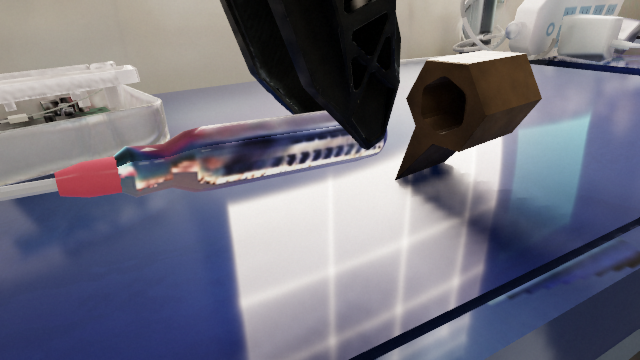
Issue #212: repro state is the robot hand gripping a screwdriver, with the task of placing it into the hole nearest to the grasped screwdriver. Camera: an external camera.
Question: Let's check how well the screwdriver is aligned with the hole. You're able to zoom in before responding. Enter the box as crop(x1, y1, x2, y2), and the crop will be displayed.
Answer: crop(110, 0, 460, 350)
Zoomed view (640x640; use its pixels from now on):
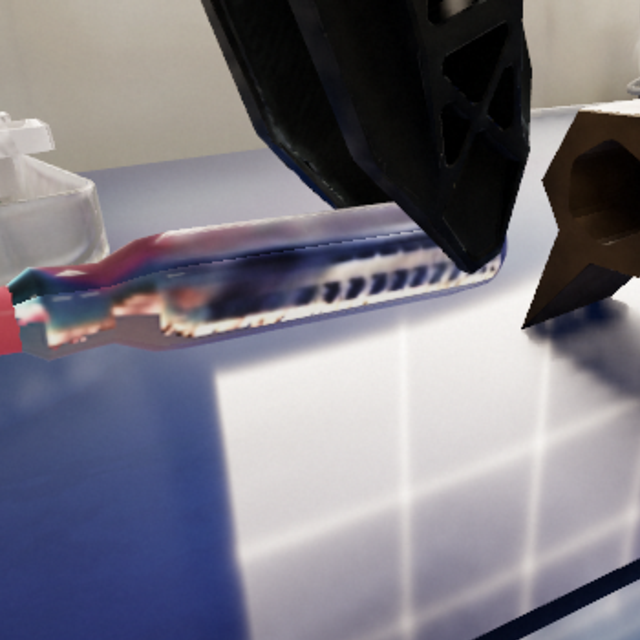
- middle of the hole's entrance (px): (607, 193)
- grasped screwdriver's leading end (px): (487, 239)
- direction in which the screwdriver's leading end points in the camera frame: [0.83, -0.20, 0.52]
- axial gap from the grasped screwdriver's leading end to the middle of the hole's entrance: 33.7 mm
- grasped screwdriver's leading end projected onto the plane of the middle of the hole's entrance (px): (608, 206)
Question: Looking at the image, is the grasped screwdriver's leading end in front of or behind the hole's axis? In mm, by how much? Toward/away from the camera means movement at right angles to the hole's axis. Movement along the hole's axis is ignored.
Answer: 0.5 mm behind
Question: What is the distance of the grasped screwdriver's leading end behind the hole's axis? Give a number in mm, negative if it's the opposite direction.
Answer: 0.5
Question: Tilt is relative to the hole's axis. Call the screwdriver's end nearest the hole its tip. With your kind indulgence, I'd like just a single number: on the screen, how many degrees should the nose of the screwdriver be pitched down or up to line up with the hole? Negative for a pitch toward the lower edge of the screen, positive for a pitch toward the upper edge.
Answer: +4.2°
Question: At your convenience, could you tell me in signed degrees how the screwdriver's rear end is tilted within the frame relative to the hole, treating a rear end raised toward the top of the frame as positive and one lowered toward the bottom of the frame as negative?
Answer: +4.2°
